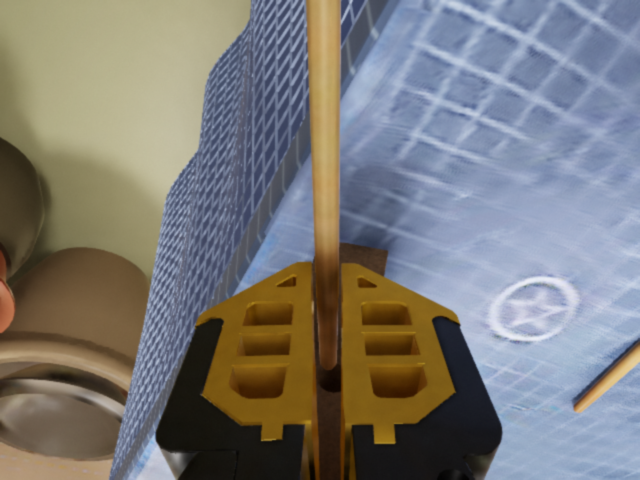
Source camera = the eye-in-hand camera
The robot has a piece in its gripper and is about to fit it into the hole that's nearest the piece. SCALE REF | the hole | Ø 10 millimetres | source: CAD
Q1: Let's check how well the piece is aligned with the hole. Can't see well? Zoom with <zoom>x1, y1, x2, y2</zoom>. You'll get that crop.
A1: <zoom>260, 280, 390, 410</zoom>
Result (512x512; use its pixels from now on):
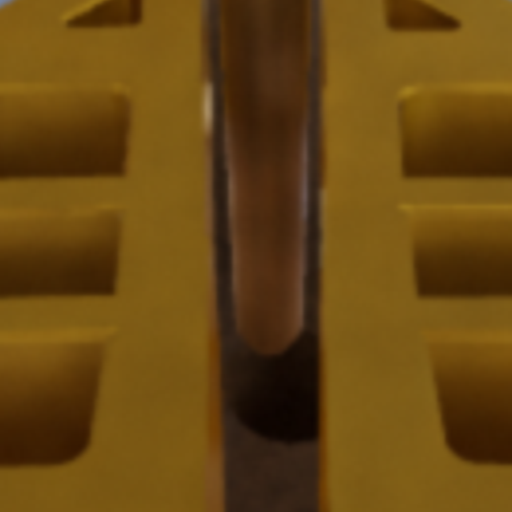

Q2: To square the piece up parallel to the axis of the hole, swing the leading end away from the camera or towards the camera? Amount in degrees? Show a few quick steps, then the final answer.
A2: If it were straight, the piece would be seen about 32° from end-on
It's seen about 41° from end-on
Its tail end leans 41 - 32 = 9° away from the camera, so its leading end points towards the camera
Final answer: away, 9°

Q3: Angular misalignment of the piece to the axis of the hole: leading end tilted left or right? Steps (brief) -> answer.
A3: Leading end at (269, 341)
30 mm back along its center line: (265, 46)
If it were straight, that would be at (297, 101)
The difference has a component of 38.9 px left
At about 14.88 px/mm, that's 38.9 / 14.88 = 2.6 mm
Its tail end leans asin(2.6 / 30) = 5° that way, so its leading end points right
Final answer: right
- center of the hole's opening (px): (289, 384)
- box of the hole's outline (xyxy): [225, 328, 353, 442]
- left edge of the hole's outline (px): (223, 376)
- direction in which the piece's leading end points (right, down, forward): [0.02, 0.79, 0.61]
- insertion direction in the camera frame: [-0.05, 0.68, 0.73]
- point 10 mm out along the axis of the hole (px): (298, 315)
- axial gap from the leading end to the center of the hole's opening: 6.8 mm
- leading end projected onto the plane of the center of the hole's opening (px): (264, 387)
